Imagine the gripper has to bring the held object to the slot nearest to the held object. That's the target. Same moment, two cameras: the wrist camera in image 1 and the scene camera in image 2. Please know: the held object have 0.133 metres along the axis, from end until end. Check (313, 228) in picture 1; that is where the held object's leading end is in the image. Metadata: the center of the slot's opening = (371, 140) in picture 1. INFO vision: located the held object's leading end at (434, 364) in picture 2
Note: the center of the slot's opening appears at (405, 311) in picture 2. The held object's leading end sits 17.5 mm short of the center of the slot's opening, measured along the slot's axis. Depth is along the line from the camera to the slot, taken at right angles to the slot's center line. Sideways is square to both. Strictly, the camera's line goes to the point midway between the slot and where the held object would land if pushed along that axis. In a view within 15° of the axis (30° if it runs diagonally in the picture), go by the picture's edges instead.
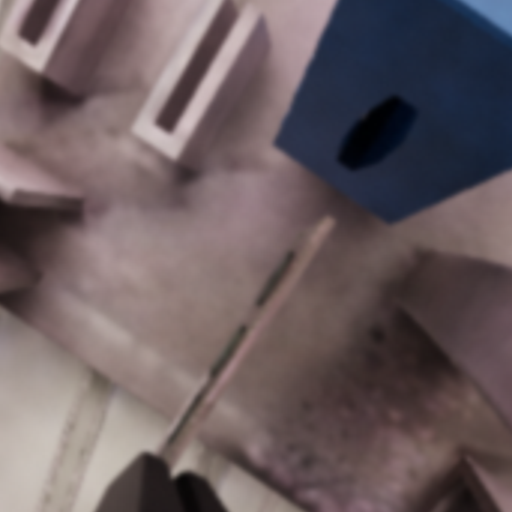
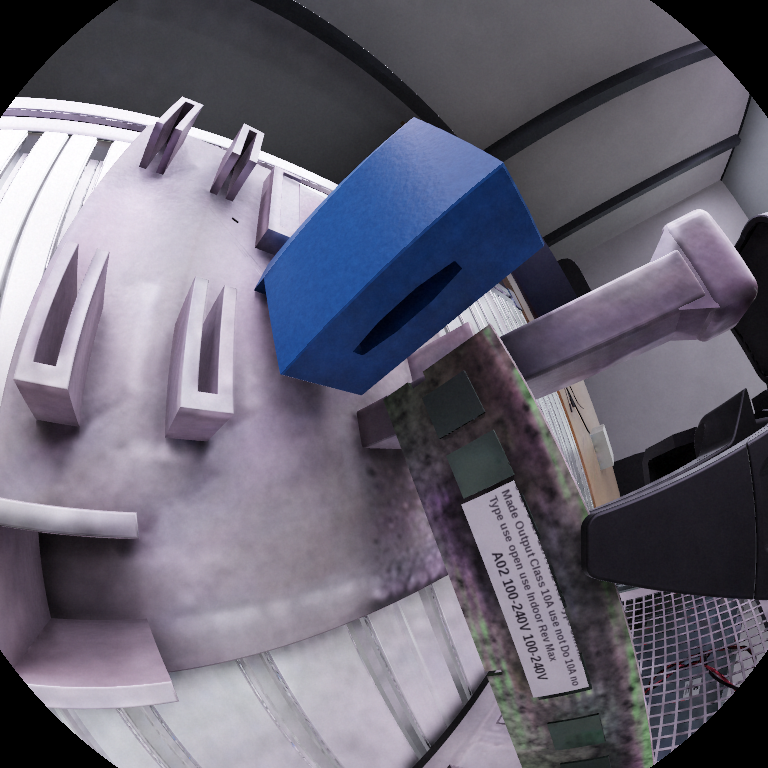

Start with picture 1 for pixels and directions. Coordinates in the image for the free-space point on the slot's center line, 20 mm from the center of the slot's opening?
(304, 239)

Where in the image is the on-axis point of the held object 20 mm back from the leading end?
(248, 327)

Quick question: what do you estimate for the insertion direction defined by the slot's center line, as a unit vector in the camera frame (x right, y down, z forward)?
[0.56, -0.83, -0.01]

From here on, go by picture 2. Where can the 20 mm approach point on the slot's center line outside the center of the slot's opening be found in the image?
(439, 372)

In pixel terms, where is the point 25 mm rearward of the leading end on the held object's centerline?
(480, 465)

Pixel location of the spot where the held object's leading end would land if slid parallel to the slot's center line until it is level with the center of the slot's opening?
(405, 312)

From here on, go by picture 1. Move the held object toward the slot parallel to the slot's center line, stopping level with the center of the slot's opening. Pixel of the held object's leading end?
(372, 141)

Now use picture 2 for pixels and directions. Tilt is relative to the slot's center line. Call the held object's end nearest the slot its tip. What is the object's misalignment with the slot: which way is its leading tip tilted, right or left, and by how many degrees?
Right, 3 degrees

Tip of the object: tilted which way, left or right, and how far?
3° to the right

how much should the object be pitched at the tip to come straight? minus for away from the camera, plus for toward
-2°
